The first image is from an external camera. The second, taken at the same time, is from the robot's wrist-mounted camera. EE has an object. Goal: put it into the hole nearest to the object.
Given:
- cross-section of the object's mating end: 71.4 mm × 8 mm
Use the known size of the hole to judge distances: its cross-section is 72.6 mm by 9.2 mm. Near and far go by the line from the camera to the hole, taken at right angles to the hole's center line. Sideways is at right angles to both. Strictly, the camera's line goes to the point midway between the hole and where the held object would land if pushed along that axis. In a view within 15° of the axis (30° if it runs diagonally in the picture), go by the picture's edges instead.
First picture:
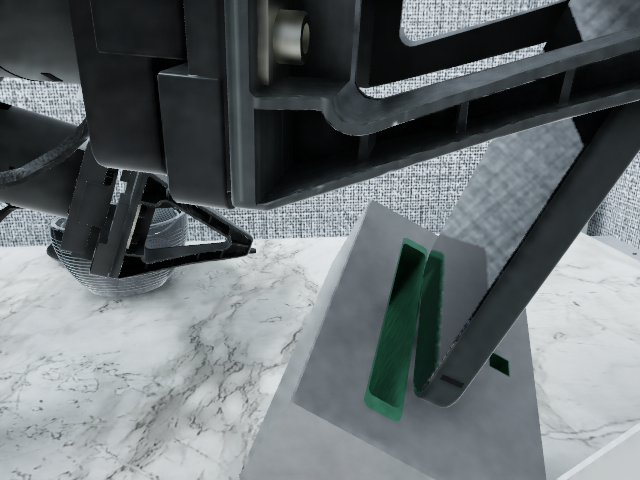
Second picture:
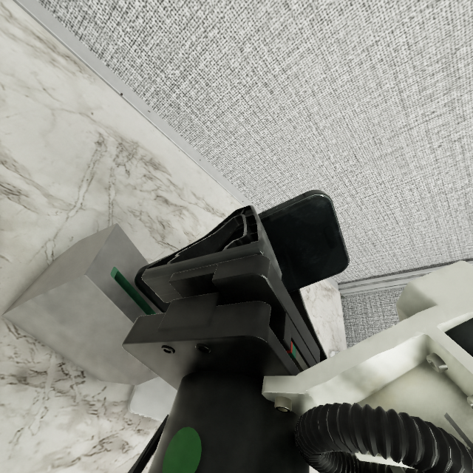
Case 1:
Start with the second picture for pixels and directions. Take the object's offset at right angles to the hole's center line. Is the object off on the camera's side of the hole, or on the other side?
the other side

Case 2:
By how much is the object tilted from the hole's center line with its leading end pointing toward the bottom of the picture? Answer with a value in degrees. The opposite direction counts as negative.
0

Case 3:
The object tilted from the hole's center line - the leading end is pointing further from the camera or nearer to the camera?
Further

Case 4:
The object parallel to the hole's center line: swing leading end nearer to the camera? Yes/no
Yes

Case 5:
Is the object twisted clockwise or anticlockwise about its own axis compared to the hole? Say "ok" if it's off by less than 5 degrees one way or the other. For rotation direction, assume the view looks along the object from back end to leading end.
ok

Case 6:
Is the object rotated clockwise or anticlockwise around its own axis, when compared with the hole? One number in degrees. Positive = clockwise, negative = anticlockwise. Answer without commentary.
-1
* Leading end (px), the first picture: (429, 328)
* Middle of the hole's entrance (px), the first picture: (402, 310)
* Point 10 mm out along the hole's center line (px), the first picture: (419, 288)
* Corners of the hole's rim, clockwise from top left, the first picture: (403, 242), (426, 254), (400, 410), (367, 392)
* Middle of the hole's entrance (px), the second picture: (146, 308)
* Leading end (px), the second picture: (158, 305)
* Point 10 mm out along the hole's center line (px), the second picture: (158, 303)
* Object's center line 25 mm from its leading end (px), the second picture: (185, 294)
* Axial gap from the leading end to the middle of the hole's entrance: 4.6 mm
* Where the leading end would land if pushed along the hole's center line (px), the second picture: (153, 307)
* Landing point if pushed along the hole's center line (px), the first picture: (420, 338)
